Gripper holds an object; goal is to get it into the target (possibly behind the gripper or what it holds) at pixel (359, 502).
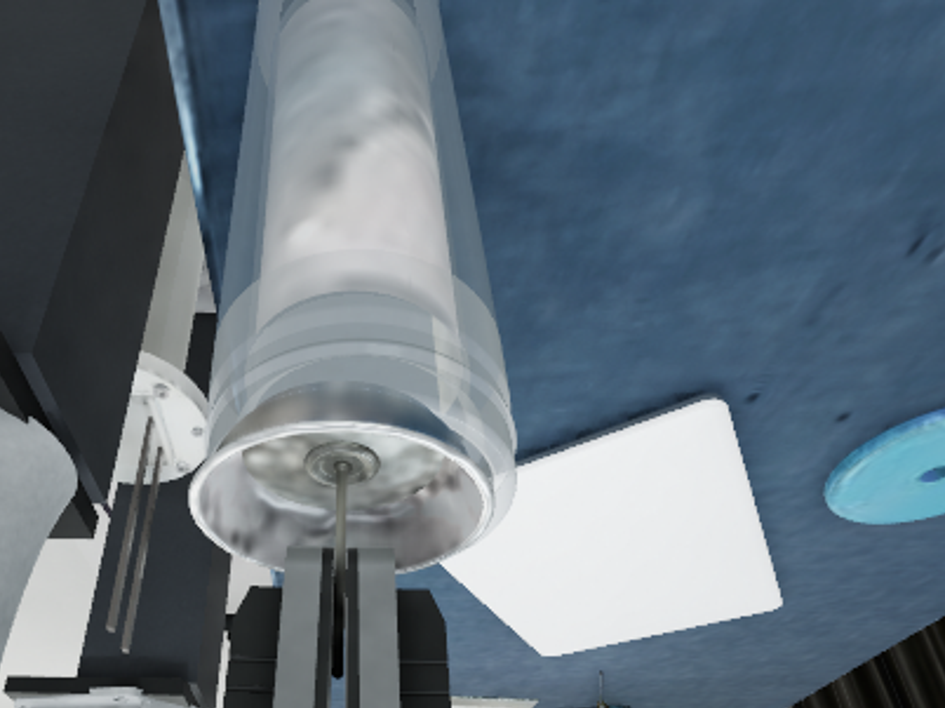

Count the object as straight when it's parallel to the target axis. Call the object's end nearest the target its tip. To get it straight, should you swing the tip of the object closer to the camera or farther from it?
farther

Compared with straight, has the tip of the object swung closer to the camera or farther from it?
closer

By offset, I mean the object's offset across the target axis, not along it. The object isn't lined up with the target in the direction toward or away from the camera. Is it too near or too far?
Too near

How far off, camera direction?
25.4 mm too close to the camera.

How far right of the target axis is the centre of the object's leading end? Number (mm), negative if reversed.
-3.2

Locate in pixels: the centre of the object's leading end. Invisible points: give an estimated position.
(342, 439)

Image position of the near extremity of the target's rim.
(362, 410)

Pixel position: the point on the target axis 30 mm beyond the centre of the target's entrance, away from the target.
(359, 640)

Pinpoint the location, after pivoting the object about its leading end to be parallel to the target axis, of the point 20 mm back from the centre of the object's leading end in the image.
(341, 542)

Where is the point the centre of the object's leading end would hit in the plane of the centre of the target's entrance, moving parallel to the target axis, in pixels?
(343, 416)
